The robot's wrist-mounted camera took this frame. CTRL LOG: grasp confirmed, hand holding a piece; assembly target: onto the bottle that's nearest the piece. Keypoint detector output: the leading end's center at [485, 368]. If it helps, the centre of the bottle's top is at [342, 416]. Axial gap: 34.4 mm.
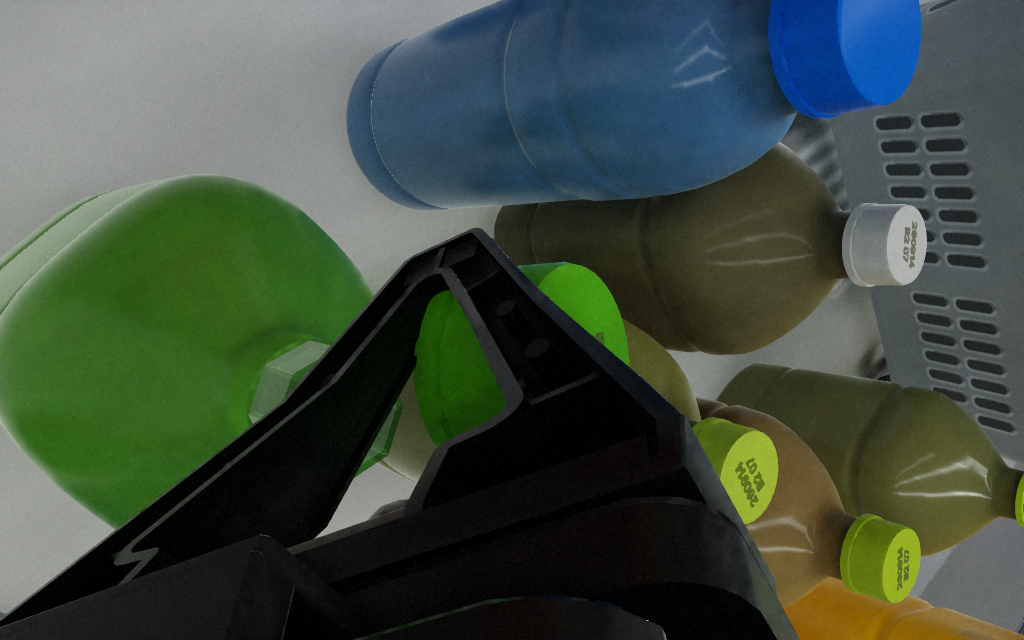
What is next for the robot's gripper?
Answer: Swing the piece's back end 12 degrees down in the image and 13 degrees towards the camera, pivoting on its leading end. Shift the piece 14.8 mm down in the image and 3.6 mm towards the camera. Then slide it straight on.
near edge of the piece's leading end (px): [416, 336]
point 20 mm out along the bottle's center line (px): [393, 436]
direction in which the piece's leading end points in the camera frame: [-0.80, 0.06, 0.60]
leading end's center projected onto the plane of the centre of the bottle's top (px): [382, 346]
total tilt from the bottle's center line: 18 degrees
